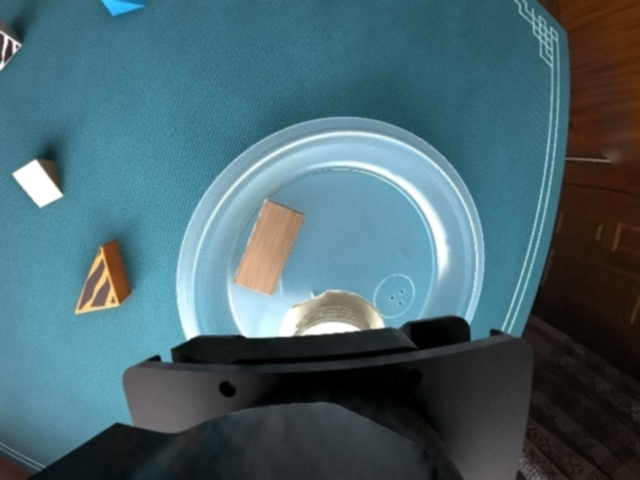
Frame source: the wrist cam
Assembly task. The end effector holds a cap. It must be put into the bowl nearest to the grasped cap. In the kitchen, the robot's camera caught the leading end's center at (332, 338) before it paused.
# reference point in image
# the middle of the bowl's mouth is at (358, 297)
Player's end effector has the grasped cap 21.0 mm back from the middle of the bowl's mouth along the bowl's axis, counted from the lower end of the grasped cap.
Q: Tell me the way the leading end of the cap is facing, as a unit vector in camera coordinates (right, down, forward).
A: [0.02, -0.21, 0.98]

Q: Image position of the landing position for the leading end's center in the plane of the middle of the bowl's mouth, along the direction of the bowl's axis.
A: (323, 323)

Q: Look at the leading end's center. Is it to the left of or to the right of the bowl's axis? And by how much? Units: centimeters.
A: left, 2.35 cm

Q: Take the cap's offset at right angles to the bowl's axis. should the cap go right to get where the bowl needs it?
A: yes

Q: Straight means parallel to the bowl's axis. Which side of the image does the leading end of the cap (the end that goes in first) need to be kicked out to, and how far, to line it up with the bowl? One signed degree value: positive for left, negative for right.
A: 16°

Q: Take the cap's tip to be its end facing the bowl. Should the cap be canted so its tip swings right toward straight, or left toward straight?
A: Left

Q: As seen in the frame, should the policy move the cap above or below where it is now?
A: Above

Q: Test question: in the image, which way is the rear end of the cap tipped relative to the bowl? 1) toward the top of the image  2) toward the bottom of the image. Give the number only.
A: 2

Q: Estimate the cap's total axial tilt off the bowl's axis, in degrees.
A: 16 degrees
